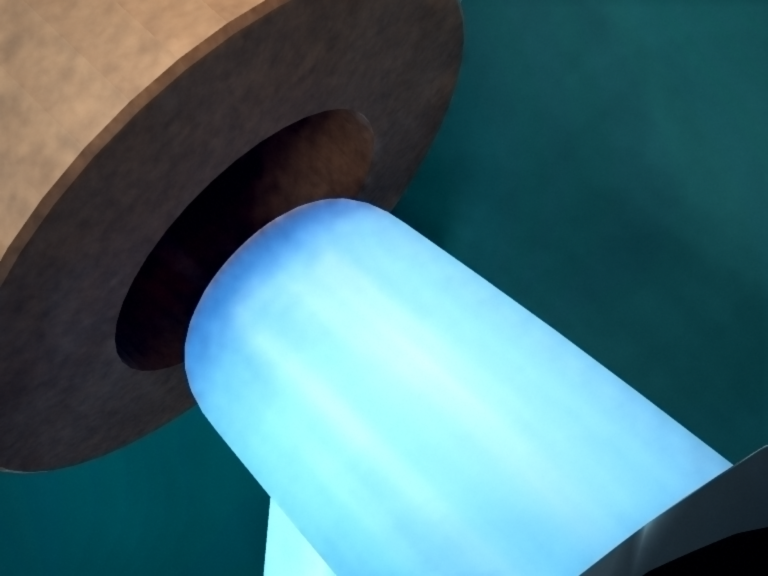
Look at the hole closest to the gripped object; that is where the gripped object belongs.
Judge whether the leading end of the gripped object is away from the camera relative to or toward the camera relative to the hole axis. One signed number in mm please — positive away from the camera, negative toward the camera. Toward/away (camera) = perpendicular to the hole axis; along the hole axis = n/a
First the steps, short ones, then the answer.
Leading end at [247, 264], hole at [256, 247]
Gap along the axis ≈ 1.9 mm
Pushed straight in, it lands at [236, 254]
Its miss has a component of 8.8 px toward the camera
Scale that way ≈ 3.11 px/mm
Offset = 8.8 / 3.11 = 2.8 mm
Final answer: -2.8
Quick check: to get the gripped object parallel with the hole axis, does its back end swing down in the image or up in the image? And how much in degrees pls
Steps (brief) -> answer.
Leading end at [247, 264]
30 mm back along its center line: [437, 440]
If it were straight, that would be at [433, 444]
The difference has a component of 5.3 px up in the image
At about 9.13 px/mm, that's 5.3 / 9.13 = 0.6 mm
Its back end leans asin(0.6 / 30) = 1° that way, so its leading end points down in the image
Final answer: 1° down
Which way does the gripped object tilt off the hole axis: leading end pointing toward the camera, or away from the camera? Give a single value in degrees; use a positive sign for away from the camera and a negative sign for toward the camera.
-1
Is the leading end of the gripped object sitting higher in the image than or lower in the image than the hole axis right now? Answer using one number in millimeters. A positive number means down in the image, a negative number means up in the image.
2.2
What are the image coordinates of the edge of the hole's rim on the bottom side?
[135, 369]
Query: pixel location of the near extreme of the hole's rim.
[201, 191]
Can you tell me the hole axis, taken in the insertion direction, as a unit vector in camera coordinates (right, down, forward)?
[-0.72, -0.66, 0.22]
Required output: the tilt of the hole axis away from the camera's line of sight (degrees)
69
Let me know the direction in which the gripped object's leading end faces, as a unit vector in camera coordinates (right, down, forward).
[-0.73, -0.65, 0.19]
